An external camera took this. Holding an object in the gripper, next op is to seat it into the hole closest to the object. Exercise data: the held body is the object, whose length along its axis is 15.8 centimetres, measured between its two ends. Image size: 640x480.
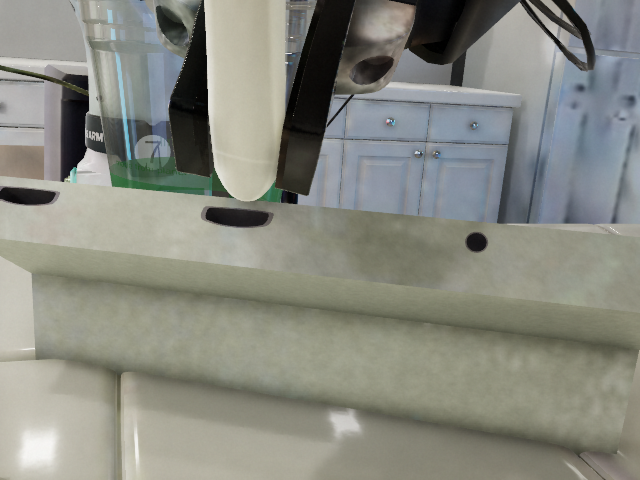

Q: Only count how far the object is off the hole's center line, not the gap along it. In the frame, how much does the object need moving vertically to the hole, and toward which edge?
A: 1 mm, toward the bottom edge
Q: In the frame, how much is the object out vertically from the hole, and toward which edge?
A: 1 mm, toward the top edge
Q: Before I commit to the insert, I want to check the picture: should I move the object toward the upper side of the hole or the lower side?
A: Move it toward the lower side in the picture.
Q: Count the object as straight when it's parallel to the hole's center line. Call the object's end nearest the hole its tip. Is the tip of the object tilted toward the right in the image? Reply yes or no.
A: no
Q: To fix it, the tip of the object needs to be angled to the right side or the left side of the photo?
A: It needs to be angled to the right side.
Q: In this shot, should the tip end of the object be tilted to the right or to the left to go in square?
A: It should be tilted to the right.
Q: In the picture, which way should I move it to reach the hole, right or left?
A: left
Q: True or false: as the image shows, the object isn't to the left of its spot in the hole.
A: True
